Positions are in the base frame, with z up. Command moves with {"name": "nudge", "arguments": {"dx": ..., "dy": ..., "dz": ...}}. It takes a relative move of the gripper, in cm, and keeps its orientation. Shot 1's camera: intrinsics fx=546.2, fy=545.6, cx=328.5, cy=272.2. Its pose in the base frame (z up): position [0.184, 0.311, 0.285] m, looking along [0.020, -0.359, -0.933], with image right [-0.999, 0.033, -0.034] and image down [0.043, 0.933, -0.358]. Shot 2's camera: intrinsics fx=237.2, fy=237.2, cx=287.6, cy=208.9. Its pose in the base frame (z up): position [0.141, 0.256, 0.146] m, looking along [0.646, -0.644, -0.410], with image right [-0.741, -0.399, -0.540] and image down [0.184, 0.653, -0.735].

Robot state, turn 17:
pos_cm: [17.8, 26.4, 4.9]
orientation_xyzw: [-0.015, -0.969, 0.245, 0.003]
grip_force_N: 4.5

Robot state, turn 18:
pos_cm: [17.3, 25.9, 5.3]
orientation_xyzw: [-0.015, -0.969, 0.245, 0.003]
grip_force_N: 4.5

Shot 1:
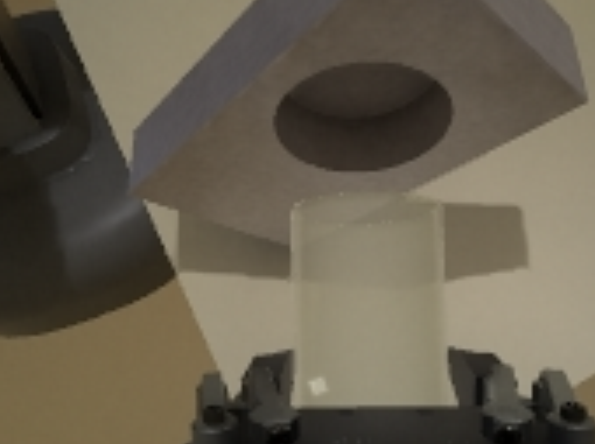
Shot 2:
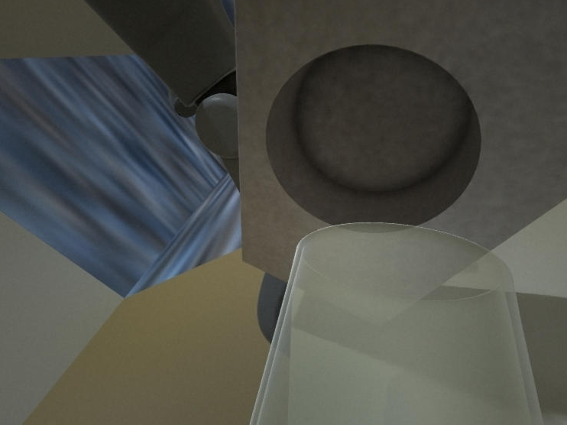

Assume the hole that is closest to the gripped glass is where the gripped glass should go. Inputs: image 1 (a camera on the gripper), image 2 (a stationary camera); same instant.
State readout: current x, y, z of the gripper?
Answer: [17.3, 25.9, 5.3]

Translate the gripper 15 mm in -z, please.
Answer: {"name": "nudge", "arguments": {"dx": 0.0, "dy": 0.0, "dz": -1.5}}

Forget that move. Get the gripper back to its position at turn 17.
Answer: {"name": "nudge", "arguments": {"dx": 0.5, "dy": 0.5, "dz": -0.4}}
